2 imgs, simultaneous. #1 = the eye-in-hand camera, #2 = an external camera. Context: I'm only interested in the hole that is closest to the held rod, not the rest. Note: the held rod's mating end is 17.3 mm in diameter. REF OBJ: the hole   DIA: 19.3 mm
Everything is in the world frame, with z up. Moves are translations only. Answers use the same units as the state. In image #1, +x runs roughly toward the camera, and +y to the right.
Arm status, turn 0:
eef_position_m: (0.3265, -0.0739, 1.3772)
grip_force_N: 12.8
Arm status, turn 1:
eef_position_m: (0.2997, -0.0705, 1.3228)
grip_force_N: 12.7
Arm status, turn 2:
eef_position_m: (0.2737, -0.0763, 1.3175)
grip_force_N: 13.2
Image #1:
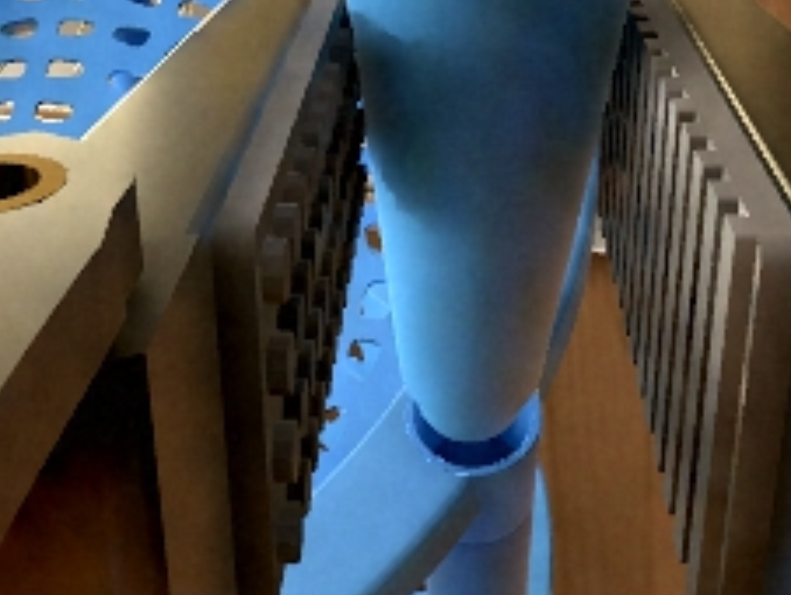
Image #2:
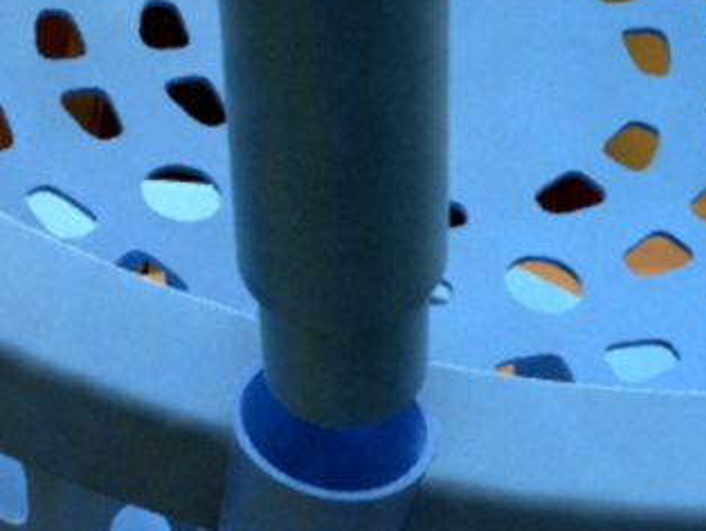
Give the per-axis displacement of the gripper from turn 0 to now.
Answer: (-0.0528, -0.0024, -0.0597)
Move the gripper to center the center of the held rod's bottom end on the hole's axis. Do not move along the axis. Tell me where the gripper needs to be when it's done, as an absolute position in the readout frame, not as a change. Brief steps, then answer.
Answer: Now at (0.2737, -0.0763, 1.3175)
Move by (-0.0001, 0.0004, 0.0000)
x: 0.2737 - 0.0001 = 0.2736
y: -0.0763 + 0.0004 = -0.0759
z: 1.3175 + 0.0000 = 1.3175
Final answer: (0.2736, -0.0759, 1.3175)
